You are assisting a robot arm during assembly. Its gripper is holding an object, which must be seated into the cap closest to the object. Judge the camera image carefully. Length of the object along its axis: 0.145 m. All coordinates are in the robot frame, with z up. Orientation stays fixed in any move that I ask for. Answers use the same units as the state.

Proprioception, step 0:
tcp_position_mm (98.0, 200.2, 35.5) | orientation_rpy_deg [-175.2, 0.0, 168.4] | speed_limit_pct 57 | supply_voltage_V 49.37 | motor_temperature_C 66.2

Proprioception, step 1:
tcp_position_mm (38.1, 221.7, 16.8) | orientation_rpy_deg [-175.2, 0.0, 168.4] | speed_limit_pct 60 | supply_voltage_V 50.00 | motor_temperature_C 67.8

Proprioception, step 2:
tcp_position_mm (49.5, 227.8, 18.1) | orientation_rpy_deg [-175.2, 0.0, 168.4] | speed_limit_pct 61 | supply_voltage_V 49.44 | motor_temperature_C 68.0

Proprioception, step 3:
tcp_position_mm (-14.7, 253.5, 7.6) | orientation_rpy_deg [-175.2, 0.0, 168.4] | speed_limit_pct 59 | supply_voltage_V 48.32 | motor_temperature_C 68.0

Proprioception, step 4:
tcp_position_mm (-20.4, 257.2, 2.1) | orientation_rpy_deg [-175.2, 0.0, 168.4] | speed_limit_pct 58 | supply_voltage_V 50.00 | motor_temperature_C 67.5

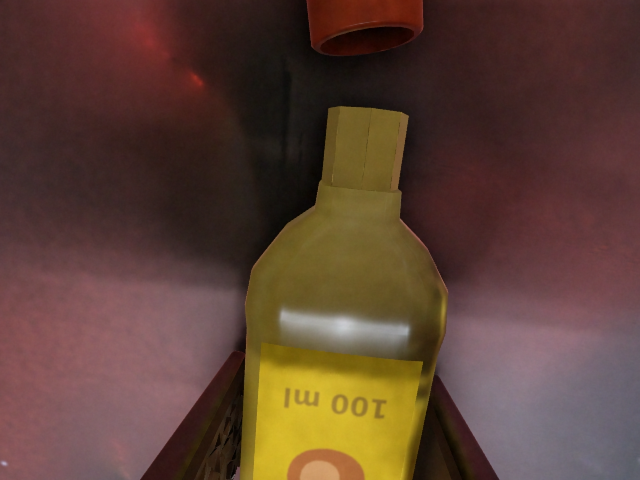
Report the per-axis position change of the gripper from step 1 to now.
(-58.5, 35.5, -14.7)

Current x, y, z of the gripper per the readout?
(-20.4, 257.2, 2.1)
